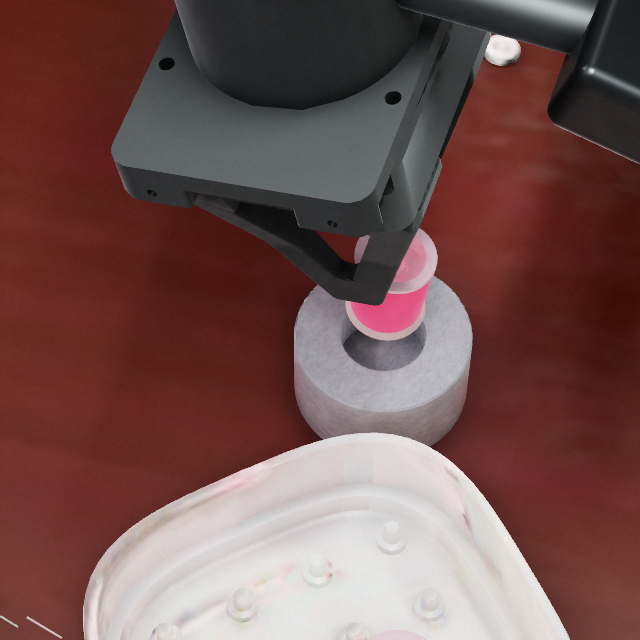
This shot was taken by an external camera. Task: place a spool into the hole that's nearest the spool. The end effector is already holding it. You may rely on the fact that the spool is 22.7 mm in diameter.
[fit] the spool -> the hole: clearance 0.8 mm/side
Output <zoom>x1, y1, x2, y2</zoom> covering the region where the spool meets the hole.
<zoom>290, 220, 450, 380</zoom>
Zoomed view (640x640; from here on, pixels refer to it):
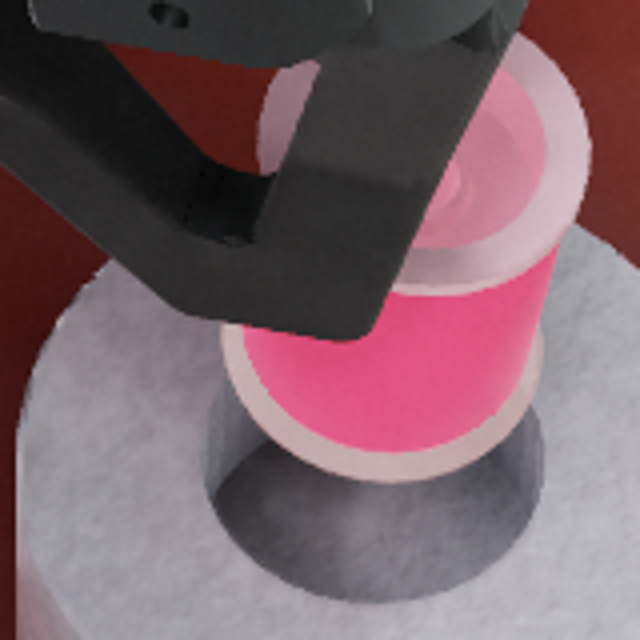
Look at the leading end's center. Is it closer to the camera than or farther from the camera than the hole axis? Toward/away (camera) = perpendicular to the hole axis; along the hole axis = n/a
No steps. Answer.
farther
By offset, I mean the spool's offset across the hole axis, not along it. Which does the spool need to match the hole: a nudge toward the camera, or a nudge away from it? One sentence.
It needs a nudge toward the camera.
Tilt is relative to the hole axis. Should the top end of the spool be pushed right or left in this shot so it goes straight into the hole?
Left.
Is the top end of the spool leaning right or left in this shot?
Right.
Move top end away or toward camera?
away
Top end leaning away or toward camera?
toward
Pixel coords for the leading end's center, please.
(381, 345)
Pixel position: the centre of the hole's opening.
(373, 456)
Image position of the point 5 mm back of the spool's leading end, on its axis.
(388, 309)
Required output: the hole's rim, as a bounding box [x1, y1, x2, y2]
[200, 312, 545, 603]
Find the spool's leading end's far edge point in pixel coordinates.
(389, 207)
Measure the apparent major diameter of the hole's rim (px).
344
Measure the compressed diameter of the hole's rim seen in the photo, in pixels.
289
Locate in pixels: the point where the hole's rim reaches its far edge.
(381, 312)
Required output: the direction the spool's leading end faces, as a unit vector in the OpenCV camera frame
[-0.08, 0.49, 0.87]
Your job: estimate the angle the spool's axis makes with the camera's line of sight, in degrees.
31
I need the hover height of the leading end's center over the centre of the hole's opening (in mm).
6.3
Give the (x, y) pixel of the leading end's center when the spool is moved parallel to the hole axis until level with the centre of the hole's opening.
(378, 393)
